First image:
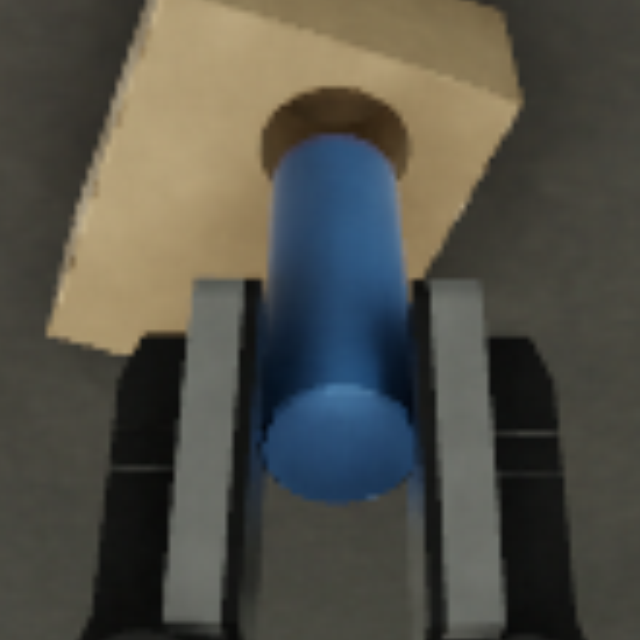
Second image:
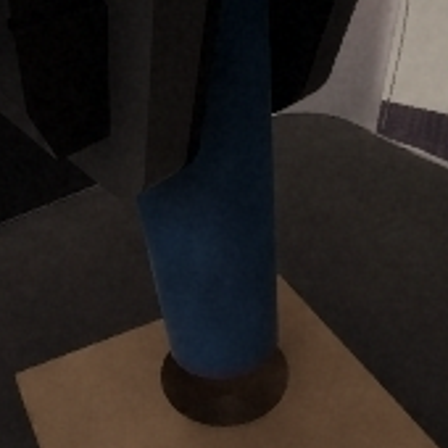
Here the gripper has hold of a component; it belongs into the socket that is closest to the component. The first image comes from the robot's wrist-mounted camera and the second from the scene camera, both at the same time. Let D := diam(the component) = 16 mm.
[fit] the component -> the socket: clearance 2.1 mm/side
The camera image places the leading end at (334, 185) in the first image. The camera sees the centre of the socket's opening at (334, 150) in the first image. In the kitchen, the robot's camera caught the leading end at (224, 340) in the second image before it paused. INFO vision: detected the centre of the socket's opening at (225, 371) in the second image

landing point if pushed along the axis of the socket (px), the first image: (333, 151)
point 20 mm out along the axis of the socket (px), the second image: (223, 275)
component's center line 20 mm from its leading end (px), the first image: (336, 275)

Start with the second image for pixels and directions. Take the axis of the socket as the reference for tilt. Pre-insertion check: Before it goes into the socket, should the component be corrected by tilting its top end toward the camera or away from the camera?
Its top end should be tilted 4° toward the camera.

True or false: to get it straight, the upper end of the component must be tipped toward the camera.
True
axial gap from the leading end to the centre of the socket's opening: 7.6 mm
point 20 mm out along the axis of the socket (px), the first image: (335, 246)
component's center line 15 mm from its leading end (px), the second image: (214, 256)
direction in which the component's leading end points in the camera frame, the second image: [0.04, 0.74, 0.67]
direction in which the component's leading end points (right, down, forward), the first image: [0.02, -0.62, 0.78]
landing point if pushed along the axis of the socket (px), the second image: (225, 372)
